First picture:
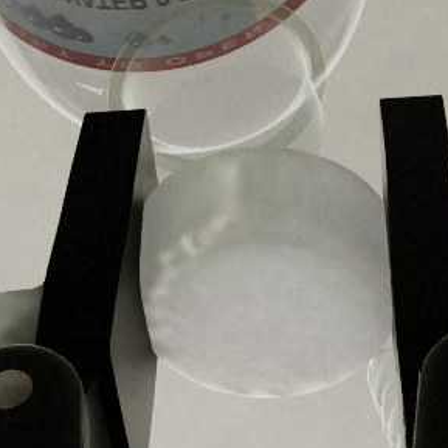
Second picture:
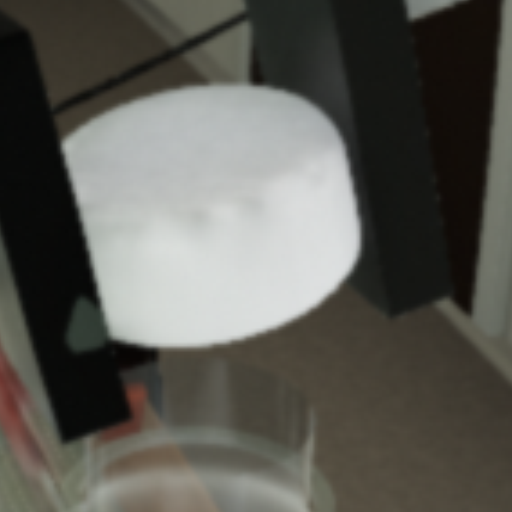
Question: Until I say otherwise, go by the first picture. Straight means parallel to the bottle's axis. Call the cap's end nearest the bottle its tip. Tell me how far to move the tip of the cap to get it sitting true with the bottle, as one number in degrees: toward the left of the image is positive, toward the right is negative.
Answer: 13°
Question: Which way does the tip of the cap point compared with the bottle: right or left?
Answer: Right
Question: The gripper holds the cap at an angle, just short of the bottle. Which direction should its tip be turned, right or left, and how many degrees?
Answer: Left, 13 degrees
